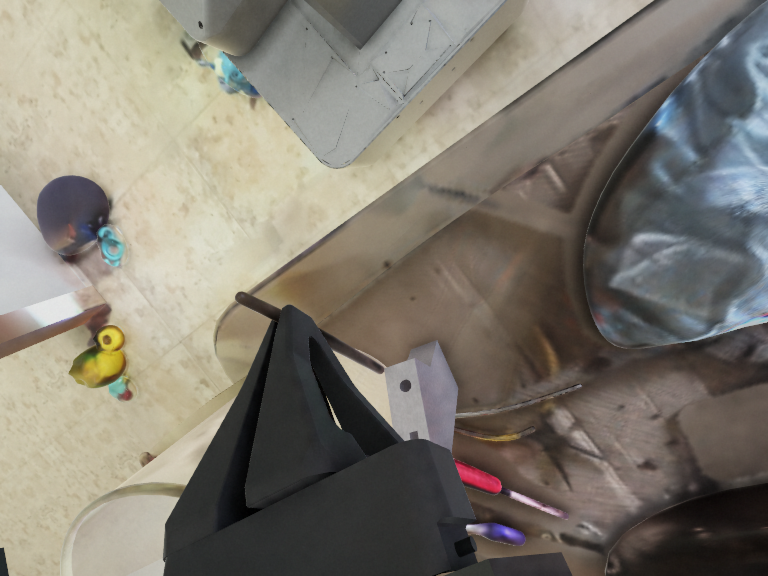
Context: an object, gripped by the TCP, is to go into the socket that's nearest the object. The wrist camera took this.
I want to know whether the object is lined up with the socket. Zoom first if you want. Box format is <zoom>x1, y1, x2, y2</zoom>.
<zoom>350, 330, 450, 430</zoom>
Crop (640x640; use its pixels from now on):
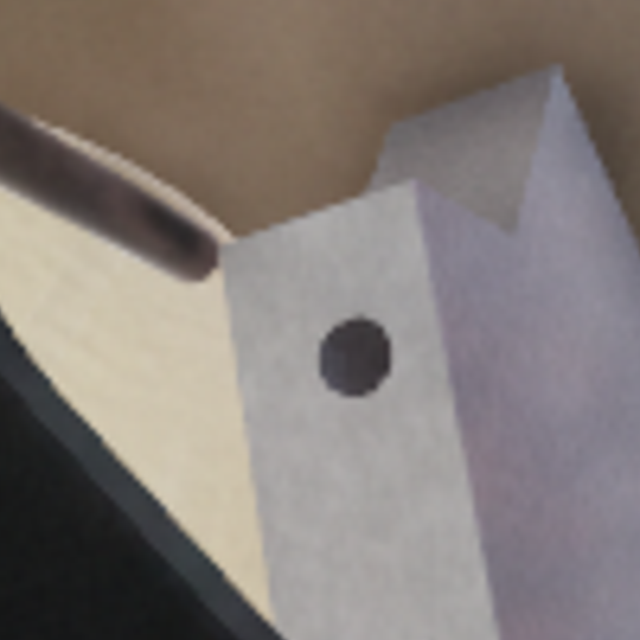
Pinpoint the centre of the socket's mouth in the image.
(355, 357)
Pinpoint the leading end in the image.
(205, 261)
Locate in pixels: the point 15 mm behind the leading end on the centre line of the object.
(114, 213)
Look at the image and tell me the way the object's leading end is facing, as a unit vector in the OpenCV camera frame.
[0.47, 0.41, 0.78]
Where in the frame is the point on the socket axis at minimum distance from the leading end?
(264, 316)
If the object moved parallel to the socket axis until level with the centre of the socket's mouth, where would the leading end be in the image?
(297, 304)
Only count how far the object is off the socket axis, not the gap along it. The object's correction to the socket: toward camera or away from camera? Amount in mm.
Toward camera, 7.3 mm.
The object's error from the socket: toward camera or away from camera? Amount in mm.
Away from camera, 7.3 mm.
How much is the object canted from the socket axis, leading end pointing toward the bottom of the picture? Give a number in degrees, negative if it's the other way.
1
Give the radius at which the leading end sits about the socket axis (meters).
0.0076 m
